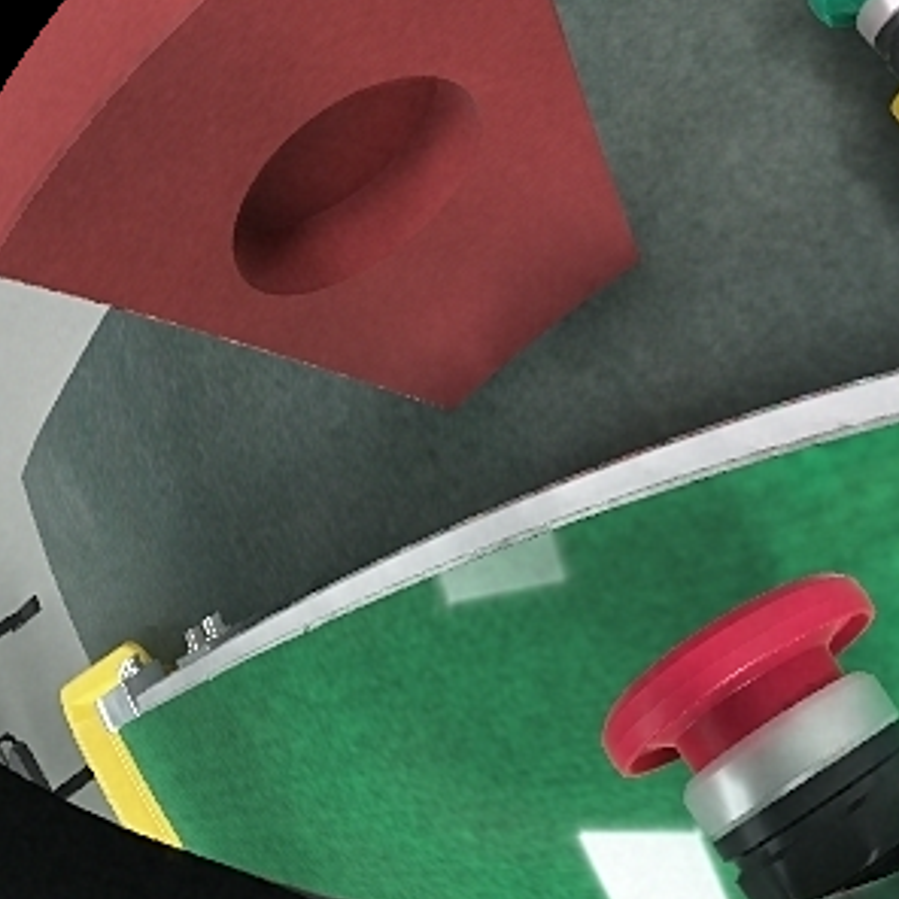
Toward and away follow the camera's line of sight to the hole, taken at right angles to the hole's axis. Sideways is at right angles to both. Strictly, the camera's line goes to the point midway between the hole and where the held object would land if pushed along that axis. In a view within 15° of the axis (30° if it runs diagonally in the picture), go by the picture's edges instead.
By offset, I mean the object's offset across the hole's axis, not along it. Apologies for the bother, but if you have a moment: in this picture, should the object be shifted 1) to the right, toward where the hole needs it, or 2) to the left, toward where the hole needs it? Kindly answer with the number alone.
2
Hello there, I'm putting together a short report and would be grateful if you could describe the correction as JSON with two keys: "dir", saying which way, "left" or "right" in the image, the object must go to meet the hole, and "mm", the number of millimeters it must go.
{"dir": "left", "mm": 3.4}
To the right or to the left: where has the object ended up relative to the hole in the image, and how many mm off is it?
To the right, 3.4 mm
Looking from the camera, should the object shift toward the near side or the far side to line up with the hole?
Near side
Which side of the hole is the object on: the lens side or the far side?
the far side
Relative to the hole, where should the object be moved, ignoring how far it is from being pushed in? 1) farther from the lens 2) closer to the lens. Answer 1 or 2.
2
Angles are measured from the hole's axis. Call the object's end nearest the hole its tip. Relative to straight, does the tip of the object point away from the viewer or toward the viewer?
away
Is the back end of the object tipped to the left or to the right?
left
